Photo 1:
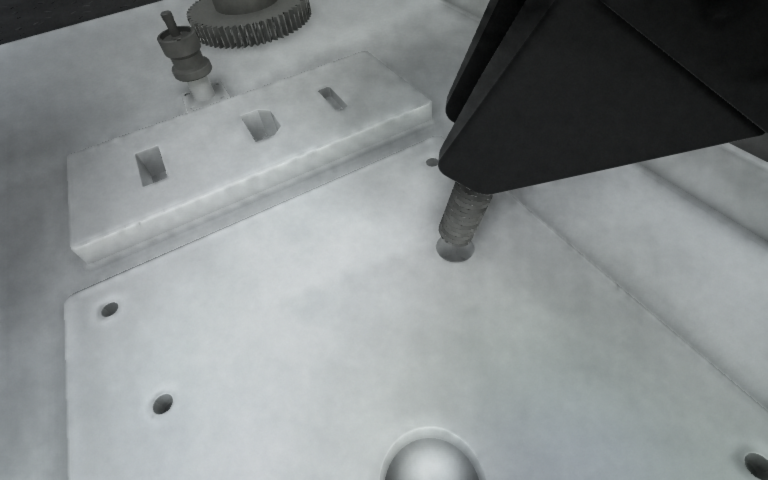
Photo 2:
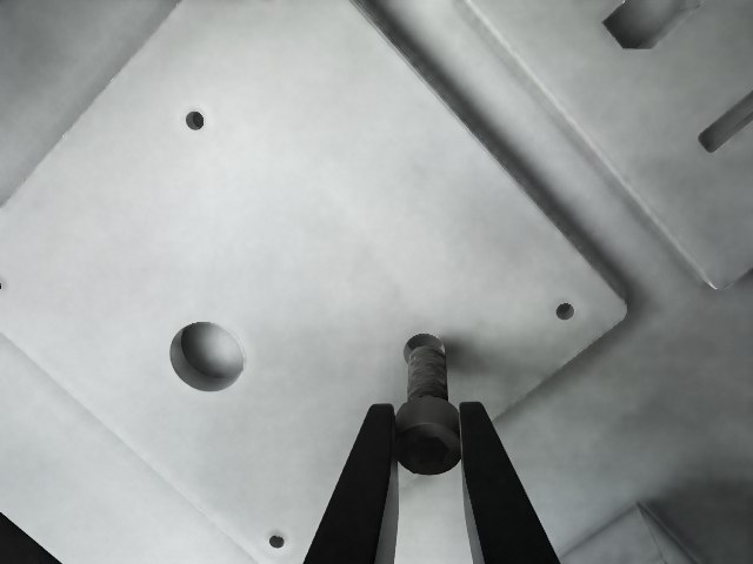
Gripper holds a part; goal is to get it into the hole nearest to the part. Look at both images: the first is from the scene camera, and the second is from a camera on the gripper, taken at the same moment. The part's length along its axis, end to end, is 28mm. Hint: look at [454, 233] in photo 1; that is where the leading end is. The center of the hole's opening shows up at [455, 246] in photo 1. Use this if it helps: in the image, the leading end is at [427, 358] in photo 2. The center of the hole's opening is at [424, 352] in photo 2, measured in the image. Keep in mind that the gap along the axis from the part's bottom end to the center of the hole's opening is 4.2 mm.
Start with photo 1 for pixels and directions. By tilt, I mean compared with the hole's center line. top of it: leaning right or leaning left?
right
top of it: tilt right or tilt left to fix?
left
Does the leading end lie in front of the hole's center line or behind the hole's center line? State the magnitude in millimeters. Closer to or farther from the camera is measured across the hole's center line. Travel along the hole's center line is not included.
0.7 mm behind
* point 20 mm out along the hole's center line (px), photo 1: [460, 185]
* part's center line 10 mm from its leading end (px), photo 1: [467, 204]
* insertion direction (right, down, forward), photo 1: [0.09, 0.63, 0.77]
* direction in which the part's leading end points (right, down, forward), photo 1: [-0.12, 0.60, 0.79]
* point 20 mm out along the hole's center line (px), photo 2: [423, 392]
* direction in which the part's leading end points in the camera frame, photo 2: [0.06, -0.49, 0.87]
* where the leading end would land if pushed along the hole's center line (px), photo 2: [427, 351]
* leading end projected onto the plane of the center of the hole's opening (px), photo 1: [454, 244]
